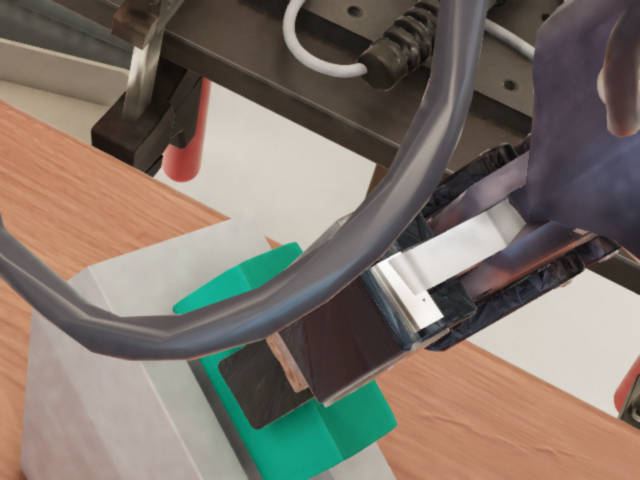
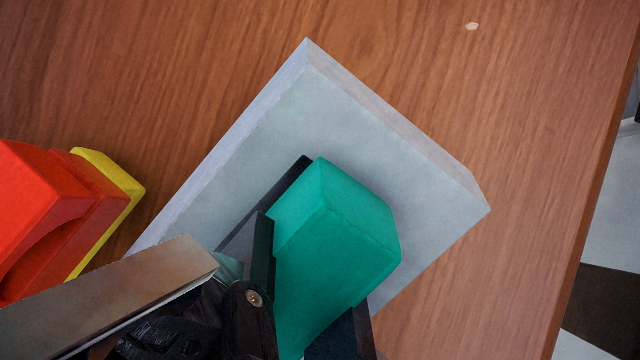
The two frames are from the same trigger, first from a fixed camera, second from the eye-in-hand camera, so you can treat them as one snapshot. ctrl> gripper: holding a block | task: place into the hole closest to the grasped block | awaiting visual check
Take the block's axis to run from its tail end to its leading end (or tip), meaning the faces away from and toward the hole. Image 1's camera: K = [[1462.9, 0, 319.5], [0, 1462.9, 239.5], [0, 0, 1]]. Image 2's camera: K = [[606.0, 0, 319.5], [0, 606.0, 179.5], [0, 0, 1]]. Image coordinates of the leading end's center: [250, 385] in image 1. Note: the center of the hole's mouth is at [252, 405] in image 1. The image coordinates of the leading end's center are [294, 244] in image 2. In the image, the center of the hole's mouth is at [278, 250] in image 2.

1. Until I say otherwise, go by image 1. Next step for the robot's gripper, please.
Shift the block 5 mm down in the image and 2 mm towards the camera. Then guide it straight in.
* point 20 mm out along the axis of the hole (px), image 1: [300, 377]
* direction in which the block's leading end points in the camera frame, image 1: [-0.67, 0.43, 0.60]
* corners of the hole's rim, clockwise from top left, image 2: [302, 152], [382, 211], [258, 333], [180, 286]
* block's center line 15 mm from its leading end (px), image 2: [293, 273]
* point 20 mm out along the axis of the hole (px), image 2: [276, 290]
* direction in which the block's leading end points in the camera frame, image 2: [-0.02, -0.47, 0.88]
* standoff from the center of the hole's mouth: 1 mm
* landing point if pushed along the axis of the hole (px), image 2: [294, 243]
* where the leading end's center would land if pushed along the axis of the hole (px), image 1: [248, 386]
